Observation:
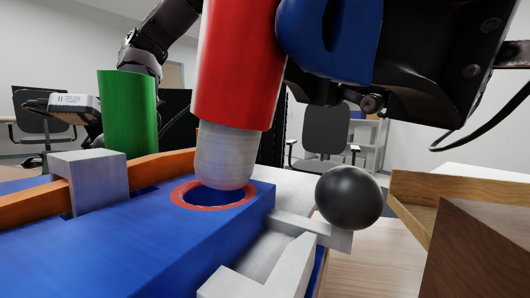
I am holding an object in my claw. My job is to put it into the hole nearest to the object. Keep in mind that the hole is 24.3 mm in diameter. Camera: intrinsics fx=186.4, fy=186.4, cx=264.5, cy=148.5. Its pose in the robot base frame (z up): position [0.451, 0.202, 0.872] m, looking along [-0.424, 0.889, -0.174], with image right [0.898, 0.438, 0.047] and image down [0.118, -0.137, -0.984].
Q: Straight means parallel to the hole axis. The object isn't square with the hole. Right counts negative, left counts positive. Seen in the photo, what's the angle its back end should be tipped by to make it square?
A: 9°

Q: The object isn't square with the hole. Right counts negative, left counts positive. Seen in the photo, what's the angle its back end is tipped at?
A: -9°

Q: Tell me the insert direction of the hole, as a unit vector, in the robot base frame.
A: [0.00, 0.00, -1.00]

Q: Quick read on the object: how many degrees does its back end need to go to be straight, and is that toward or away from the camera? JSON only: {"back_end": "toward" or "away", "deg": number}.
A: {"back_end": "away", "deg": 7}

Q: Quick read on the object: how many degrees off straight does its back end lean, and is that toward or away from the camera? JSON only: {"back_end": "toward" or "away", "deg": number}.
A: {"back_end": "toward", "deg": 7}

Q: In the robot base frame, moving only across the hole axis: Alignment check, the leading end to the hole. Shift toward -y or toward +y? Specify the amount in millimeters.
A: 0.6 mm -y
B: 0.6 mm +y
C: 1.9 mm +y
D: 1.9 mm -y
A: D

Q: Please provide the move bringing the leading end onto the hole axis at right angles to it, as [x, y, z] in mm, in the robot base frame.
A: [-1.8, -1.9, 0.0]
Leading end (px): (222, 178)
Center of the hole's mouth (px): (215, 190)
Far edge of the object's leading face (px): (222, 167)
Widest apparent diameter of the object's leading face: 54 px
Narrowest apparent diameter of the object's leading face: 23 px
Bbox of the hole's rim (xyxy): [180, 179, 248, 205]
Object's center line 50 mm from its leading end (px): (247, 43)
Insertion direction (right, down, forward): [-0.05, 0.98, 0.17]
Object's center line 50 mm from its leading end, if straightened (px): (223, 43)
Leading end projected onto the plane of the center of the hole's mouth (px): (222, 189)
